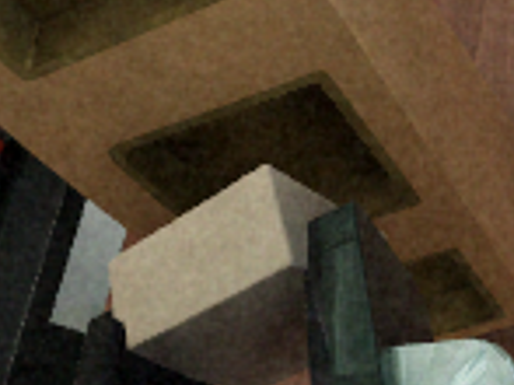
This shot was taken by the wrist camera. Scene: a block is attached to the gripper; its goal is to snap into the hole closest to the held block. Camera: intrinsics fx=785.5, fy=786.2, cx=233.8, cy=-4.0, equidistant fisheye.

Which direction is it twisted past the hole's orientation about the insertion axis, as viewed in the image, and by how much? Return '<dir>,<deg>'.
counterclockwise,9
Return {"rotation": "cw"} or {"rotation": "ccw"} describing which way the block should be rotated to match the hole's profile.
{"rotation": "cw"}
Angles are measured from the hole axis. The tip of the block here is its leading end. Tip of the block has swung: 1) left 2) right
1
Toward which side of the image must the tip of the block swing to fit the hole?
Right
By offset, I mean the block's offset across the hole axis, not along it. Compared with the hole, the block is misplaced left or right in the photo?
Left
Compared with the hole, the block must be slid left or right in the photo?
Right
